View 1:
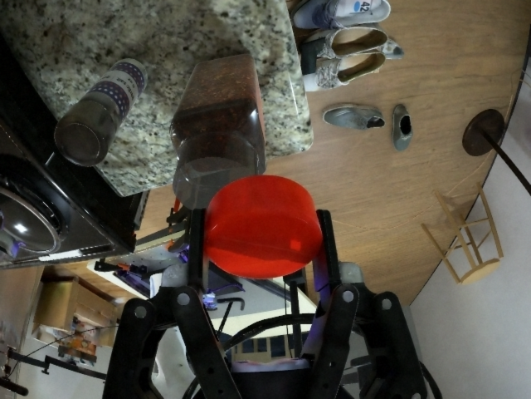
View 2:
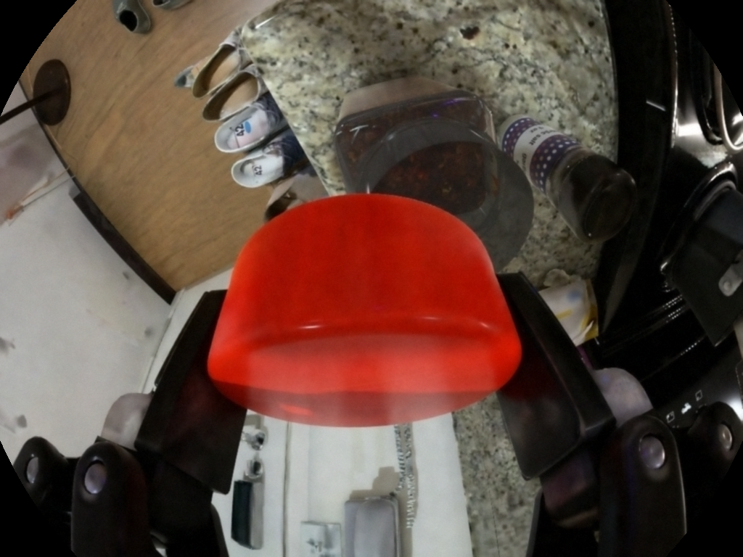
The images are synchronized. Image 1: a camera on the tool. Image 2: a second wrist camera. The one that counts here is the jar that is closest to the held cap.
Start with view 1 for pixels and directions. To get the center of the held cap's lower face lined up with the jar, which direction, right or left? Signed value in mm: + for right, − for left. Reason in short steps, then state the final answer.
Leading end at x=261, y=215, jar at x=215, y=190
Gap along the axis ≈ 19.8 mm
Pushed straight on, it lands at x=259, y=187
Its miss has a component of 44.2 px right
Scale that way ≈ 1.76 px/mm
Offset = 44.2 / 1.76 = 25.1 mm
So: -25.1
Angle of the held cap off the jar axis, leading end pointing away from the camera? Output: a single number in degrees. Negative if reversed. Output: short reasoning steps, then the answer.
Leading end at x=261, y=215
20 mm back along its center line: x=263, y=246
If it were straight, that would be at x=263, y=249
The difference has a component of 2.2 px closer to the camera
At about 1.09 px/mm, that's 2.2 / 1.09 = 2.0 mm
Its back end leans asin(2.0 / 20) = 6° that way, so its leading end points farther from the camera
So: 6
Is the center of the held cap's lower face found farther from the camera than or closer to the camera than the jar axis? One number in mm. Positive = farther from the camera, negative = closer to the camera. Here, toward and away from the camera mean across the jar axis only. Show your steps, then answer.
View 1: leading end at x=261, y=215, jar at x=215, y=190
View 2: leading end at x=363, y=302, jar at x=453, y=231
Let g be the gap along the axis, d the offset away from view 1's camera, and s the offset to the right in view 1
s ≈ 25.1 mm
In view 1 it looks 10.5 mm out along the axis: 0.74 g + 0.67 d - 0.07 s = 10.5
In view 2 it looks 5.4 mm out along the axis: 0.63 g - 0.68 d - 0.37 s = 5.4
Solving: g = 19.6 mm, d = -3.4 mm
So: -3.4
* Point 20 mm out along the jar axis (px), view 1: x=213, y=219
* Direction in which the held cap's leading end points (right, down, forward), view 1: [-0.06, -0.69, 0.72]
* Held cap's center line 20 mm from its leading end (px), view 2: x=367, y=392
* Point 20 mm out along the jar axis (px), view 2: x=477, y=284
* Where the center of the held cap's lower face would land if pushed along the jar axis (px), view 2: x=361, y=246
